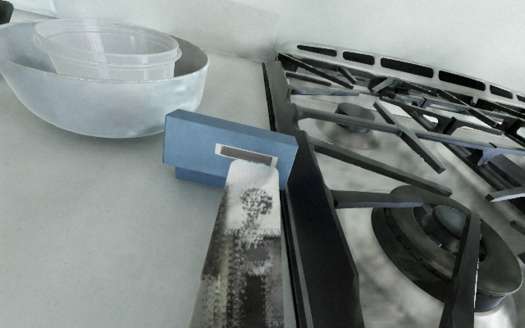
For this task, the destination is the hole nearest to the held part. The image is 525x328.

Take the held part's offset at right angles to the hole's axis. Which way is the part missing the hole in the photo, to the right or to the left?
It's missing it to the right.

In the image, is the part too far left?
No

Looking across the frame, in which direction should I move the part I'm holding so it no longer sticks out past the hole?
To the left.

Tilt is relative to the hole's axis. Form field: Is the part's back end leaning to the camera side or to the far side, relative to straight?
The back end leans 14.6° to the far side.

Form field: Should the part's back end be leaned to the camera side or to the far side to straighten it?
The back end should be leaned 14.6° to the camera side.
